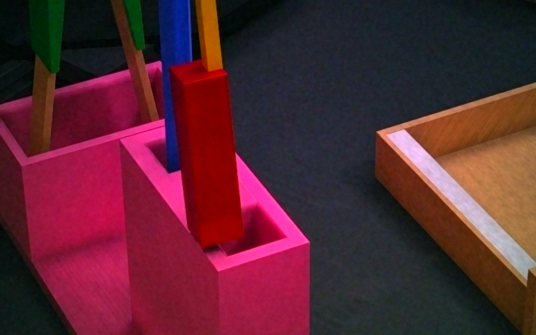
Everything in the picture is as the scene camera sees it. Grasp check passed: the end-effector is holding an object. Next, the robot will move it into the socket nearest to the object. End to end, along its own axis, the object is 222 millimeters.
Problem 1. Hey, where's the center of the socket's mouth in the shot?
x=242, y=228
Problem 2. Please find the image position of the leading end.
x=215, y=232
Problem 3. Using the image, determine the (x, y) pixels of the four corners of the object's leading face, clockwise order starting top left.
x=187, y=228, x=229, y=217, x=244, y=237, x=201, y=248
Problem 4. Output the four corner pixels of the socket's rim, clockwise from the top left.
x=198, y=219, x=256, y=201, x=285, y=236, x=226, y=255
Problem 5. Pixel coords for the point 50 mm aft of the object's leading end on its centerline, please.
x=200, y=98
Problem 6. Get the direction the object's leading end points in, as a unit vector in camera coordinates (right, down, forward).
[0.08, 0.88, 0.47]
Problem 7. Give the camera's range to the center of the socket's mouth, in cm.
64.1 cm
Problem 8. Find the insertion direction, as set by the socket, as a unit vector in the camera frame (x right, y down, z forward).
[0.01, 0.81, 0.59]
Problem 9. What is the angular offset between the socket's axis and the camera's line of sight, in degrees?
52 deg
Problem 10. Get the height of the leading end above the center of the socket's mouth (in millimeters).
3.1 mm
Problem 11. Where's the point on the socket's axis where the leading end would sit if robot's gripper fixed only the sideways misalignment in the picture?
x=241, y=220
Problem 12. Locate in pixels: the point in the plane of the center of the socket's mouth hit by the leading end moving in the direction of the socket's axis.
x=216, y=240
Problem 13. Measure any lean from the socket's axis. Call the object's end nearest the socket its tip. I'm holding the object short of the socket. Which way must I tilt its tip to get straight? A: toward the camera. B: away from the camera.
B
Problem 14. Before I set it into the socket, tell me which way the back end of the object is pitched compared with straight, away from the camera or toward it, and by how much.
Away from the camera by 9°
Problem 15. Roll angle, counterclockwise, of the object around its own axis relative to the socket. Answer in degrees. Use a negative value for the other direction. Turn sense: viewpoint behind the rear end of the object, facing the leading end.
-5
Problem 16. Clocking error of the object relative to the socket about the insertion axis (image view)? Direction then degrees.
CW 5 deg
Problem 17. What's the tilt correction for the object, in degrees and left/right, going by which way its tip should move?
4° left
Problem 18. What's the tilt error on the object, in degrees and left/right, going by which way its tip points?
4° right
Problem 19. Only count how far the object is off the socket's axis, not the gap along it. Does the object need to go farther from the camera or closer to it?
Farther from the camera, by 6.1 mm.
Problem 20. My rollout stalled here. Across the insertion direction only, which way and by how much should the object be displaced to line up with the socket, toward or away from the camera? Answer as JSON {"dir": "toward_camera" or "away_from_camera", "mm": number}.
{"dir": "away_from_camera", "mm": 6.1}
